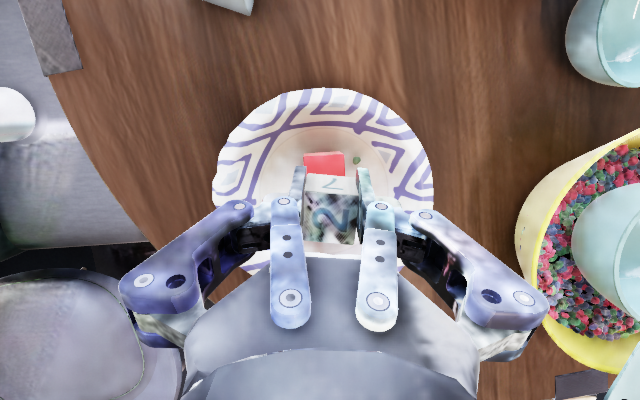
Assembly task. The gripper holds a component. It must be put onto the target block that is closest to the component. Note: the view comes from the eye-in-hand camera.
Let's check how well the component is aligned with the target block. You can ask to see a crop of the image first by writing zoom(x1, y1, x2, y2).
zoom(250, 100, 440, 290)
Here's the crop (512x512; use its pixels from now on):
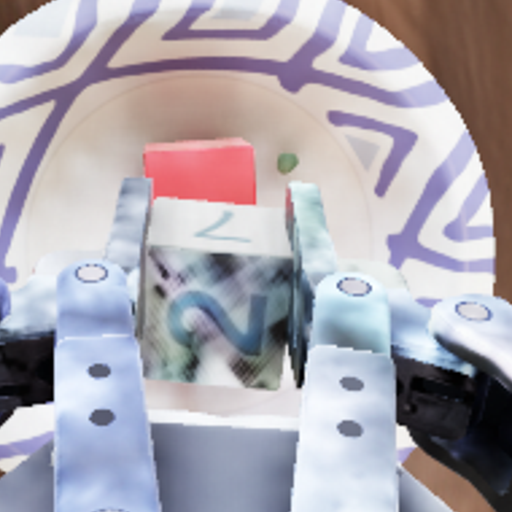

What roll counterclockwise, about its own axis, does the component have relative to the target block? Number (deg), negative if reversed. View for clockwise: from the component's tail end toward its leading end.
-8

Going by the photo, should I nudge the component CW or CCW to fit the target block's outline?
Nudge it 8° CCW.

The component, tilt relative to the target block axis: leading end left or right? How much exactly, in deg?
right, 4°

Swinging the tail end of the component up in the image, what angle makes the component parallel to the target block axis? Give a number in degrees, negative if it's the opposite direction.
11

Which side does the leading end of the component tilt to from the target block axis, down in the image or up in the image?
up

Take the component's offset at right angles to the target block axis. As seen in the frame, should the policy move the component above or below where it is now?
Below

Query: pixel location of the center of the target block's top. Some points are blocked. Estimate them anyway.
[205, 264]

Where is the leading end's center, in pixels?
[215, 263]

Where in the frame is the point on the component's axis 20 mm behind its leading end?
[214, 300]

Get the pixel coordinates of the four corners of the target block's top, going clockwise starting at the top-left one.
[142, 151], [254, 144], [265, 369], [159, 377]

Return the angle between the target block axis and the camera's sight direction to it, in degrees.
13°

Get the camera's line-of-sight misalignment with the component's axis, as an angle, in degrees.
23°

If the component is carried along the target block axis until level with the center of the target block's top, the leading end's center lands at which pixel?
[208, 244]

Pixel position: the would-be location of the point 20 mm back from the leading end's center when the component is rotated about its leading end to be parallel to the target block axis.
[222, 283]

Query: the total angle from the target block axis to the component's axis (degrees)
12°
